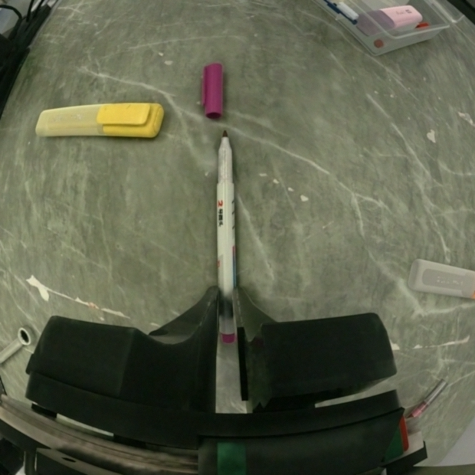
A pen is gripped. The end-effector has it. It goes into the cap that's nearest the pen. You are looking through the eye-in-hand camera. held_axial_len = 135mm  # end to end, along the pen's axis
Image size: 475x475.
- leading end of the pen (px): (225, 130)
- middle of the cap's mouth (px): (213, 115)
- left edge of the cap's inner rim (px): (206, 115)
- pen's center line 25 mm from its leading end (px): (225, 167)
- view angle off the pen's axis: 67°
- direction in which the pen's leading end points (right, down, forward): [-0.01, -1.00, -0.06]
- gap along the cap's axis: 10.8 mm
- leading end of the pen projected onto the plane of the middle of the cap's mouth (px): (224, 115)
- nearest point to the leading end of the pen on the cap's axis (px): (213, 130)
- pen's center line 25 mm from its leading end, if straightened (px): (225, 167)
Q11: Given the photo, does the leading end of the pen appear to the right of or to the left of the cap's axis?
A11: right
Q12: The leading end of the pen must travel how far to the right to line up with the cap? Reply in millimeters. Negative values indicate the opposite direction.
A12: -7.2
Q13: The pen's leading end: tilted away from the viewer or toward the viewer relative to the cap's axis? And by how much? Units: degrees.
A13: 0°
